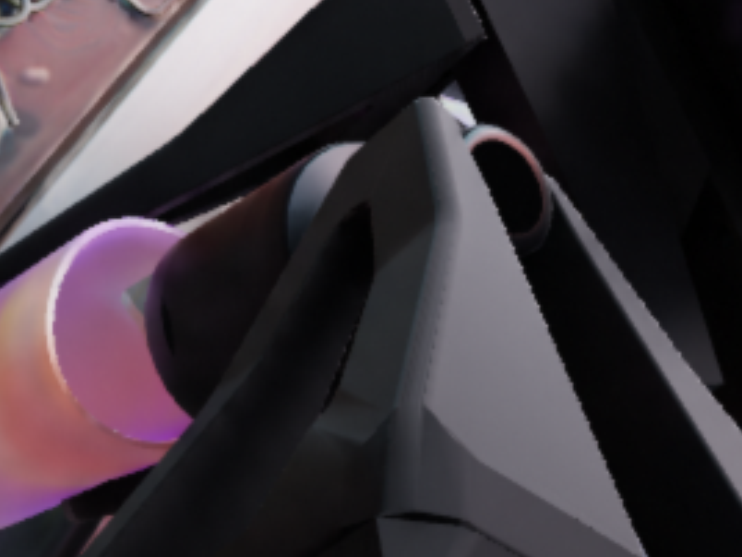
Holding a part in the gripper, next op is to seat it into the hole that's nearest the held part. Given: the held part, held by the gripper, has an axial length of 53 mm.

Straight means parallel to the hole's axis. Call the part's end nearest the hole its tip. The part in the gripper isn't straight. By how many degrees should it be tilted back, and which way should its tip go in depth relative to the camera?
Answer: 2°, tip away from the camera
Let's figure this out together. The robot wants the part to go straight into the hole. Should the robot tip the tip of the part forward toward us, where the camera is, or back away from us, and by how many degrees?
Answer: Back away from us, 2 degrees.
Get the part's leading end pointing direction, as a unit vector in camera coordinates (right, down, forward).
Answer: [-0.58, 0.47, 0.67]
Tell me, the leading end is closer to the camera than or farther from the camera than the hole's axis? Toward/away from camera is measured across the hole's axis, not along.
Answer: Farther
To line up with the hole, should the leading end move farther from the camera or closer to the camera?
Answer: Closer
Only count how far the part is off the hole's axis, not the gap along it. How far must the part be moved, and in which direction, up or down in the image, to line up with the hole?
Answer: 5 mm up
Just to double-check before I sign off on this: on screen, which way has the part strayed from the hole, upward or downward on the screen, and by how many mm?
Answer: Downward, 5 mm
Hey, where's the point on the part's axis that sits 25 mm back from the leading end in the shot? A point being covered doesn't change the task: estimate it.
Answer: (350, 270)
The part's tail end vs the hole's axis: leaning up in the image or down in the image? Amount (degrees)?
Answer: 1° up
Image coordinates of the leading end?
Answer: (235, 332)
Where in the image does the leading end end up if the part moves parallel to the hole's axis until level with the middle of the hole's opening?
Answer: (187, 357)
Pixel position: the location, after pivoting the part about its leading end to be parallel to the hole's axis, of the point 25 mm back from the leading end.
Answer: (347, 276)
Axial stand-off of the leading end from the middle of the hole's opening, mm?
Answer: 12 mm
